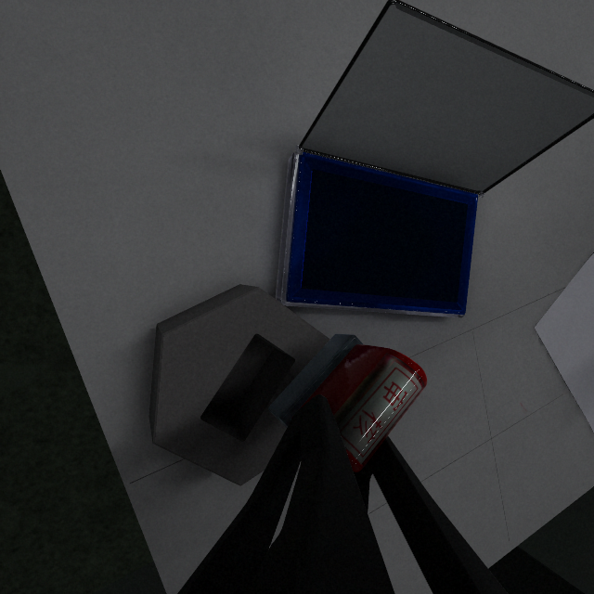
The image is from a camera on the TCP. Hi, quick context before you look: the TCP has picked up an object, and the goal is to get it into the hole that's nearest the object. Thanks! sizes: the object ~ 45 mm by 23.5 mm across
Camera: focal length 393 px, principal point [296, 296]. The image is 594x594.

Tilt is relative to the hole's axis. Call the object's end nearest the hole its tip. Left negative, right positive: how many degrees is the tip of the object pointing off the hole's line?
4°

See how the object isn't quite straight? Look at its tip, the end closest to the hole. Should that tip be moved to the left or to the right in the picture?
Left

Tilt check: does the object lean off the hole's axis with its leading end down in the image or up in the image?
down

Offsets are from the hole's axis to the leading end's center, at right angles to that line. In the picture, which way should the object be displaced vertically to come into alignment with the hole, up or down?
Down

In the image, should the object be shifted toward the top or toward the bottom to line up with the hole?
Toward the bottom

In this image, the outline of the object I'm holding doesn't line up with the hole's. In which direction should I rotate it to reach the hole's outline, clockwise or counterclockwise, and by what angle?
Counterclockwise, 13°.

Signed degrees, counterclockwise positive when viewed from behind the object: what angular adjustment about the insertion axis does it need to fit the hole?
+13

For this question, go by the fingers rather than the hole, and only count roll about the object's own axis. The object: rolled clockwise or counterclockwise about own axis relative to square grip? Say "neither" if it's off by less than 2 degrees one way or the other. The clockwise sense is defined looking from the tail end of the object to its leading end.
clockwise

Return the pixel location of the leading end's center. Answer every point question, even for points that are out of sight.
[320, 387]

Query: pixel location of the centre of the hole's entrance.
[249, 387]

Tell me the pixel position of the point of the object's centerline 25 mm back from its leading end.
[345, 397]

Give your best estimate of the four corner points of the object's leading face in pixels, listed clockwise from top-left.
[336, 332], [368, 368], [303, 445], [266, 408]

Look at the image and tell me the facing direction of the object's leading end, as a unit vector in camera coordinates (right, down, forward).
[-0.33, 0.07, 0.94]

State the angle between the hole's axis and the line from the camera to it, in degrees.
23

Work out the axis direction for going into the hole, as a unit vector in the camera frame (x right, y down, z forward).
[-0.40, -0.07, 0.92]

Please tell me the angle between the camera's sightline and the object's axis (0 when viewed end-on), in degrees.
24

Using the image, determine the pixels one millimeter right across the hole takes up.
2.0

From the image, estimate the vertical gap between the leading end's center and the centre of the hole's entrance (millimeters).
29.2

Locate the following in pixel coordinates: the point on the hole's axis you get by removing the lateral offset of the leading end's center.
[269, 407]

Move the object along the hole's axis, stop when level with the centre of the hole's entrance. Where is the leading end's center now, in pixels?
[294, 371]
